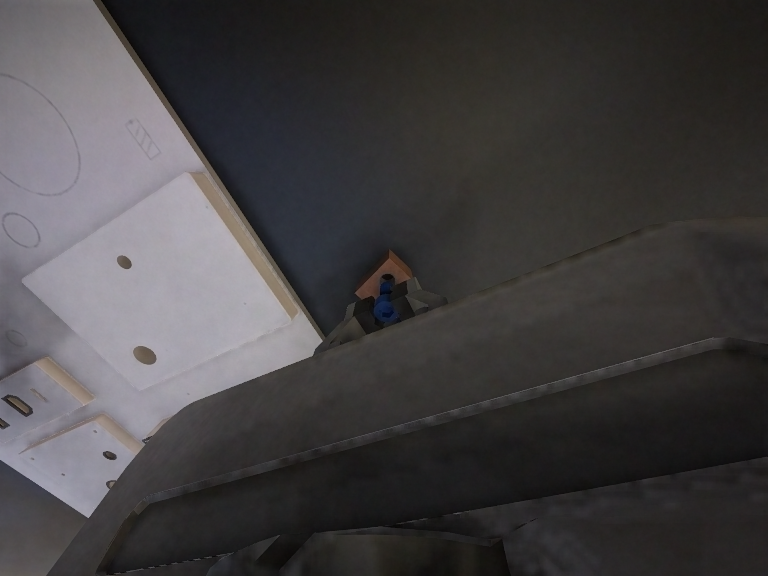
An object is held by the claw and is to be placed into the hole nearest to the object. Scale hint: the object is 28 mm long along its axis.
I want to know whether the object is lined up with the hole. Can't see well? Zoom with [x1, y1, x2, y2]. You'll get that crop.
[330, 250, 430, 350]
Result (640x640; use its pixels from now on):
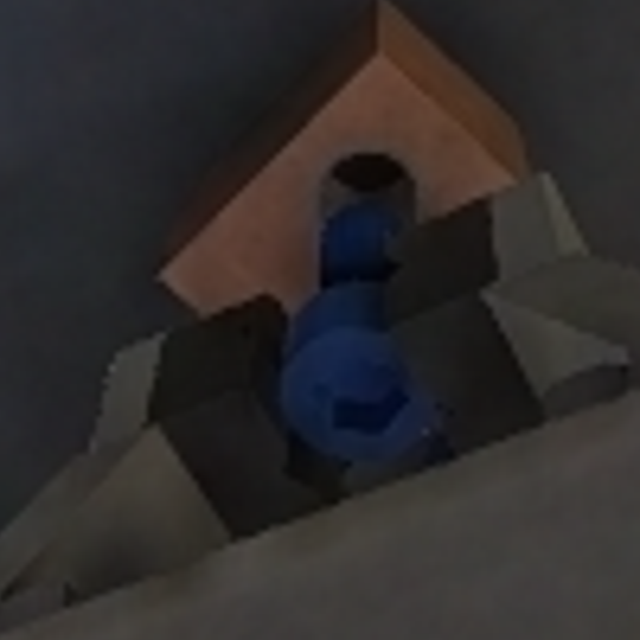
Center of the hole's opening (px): (366, 201)
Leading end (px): (364, 239)
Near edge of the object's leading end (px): (366, 200)
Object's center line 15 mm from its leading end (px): (359, 318)
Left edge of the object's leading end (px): (320, 237)
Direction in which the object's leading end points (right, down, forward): [0.04, -0.46, 0.89]
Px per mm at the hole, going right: 10.4
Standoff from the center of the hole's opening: 1.7 mm
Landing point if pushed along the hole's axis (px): (364, 233)
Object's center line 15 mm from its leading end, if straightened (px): (361, 301)
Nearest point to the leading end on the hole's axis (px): (365, 207)

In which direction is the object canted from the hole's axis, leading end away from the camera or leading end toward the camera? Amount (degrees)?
6° toward

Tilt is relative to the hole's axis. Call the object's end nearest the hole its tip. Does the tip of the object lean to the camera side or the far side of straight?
It leans to the camera side, by 6°.

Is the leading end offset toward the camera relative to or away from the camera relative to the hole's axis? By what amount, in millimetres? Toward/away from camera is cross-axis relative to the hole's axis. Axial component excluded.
3.3 mm away
